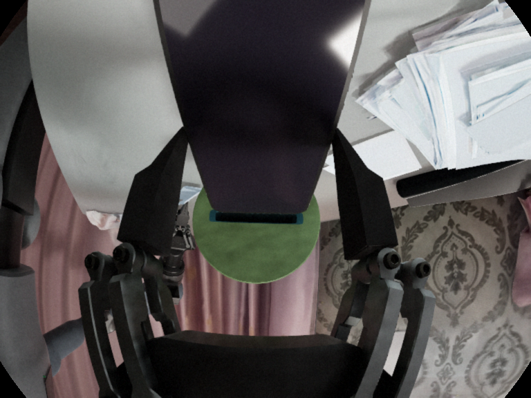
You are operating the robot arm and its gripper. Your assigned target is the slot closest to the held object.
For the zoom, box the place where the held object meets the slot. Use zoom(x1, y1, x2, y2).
zoom(110, 0, 420, 310)
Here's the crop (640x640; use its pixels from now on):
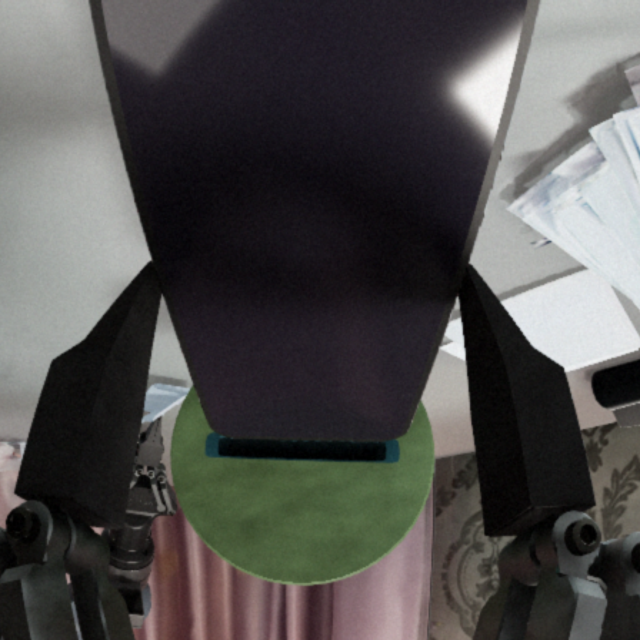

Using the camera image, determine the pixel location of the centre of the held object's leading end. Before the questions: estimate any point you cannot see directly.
(309, 432)

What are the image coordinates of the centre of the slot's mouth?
(301, 447)

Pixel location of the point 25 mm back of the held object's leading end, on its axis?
(308, 392)

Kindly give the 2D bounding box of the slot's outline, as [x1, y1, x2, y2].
[217, 434, 386, 460]

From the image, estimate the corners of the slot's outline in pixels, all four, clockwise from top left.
(219, 434), (386, 439), (386, 460), (217, 455)

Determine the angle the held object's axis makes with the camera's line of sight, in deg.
29

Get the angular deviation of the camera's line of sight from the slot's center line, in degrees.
13

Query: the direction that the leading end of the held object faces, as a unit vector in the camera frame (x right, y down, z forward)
[-0.02, 0.53, 0.85]

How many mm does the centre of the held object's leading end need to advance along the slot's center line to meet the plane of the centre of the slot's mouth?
Can't tell exactly when looking along the axis: probably 15 to 35 mm. A side view would settle it.

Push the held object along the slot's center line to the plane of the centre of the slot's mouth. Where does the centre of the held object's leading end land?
(309, 447)

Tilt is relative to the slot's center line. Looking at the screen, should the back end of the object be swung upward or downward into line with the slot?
downward

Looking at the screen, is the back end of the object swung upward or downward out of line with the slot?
upward
